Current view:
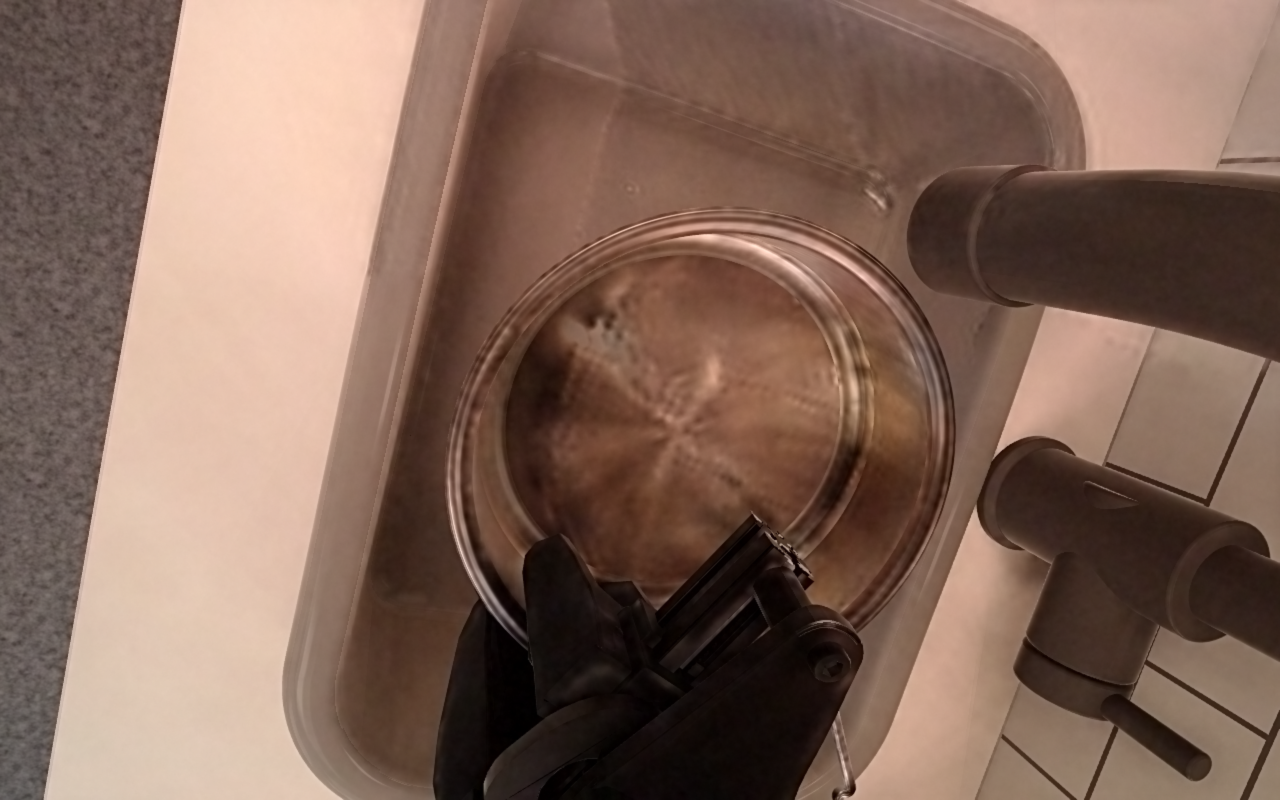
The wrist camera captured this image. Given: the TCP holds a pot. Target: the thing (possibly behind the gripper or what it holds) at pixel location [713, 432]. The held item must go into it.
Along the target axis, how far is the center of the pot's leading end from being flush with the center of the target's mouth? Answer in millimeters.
29.1 mm

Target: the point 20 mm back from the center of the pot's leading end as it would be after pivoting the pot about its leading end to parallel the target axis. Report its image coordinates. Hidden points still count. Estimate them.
(710, 453)

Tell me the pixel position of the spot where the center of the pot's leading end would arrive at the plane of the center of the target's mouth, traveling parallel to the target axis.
(639, 395)

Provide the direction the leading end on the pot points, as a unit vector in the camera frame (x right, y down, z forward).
[-0.20, -0.29, 0.94]

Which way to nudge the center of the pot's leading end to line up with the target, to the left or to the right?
right

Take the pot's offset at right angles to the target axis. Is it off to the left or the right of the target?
left

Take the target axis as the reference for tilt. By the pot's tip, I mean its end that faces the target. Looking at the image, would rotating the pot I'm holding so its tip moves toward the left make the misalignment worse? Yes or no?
No

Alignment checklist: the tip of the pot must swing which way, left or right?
left

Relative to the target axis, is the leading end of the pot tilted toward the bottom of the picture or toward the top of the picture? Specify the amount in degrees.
up, 3°

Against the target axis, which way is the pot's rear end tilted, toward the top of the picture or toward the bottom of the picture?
down

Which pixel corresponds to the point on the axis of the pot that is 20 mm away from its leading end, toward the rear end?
(700, 458)

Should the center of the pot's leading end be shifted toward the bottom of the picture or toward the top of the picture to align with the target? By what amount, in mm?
down, 11.5 mm

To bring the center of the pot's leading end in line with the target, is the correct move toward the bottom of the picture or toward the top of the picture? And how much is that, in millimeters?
down, 11.5 mm

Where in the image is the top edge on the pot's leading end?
(681, 231)

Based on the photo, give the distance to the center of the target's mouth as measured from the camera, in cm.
21.9 cm

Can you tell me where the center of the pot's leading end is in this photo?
(676, 426)

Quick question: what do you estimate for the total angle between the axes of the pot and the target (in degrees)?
6°
